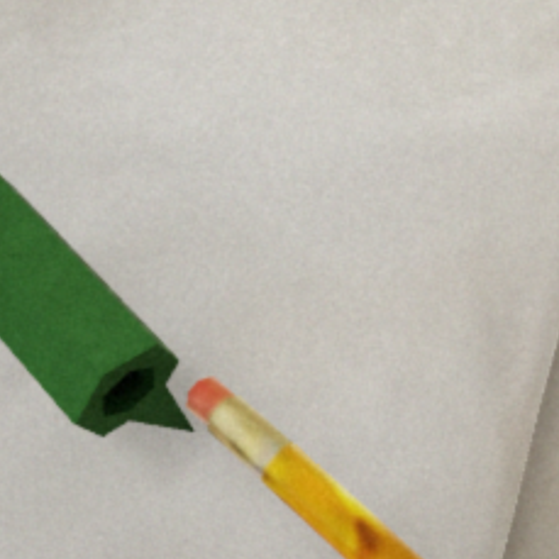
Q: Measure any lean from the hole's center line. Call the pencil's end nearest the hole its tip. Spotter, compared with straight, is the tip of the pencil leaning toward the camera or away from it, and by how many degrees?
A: Toward the camera, 3°

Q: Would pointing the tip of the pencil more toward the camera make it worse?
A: Yes

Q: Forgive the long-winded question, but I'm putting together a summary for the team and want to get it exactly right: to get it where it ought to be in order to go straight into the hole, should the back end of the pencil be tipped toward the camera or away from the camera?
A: Toward

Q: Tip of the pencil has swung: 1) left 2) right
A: 1

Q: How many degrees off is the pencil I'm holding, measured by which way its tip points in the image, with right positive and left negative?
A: -4°

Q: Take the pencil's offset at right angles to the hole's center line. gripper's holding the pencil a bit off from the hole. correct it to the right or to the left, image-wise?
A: to the left

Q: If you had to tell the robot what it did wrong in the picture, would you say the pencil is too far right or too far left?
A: I'd say it's too far right.
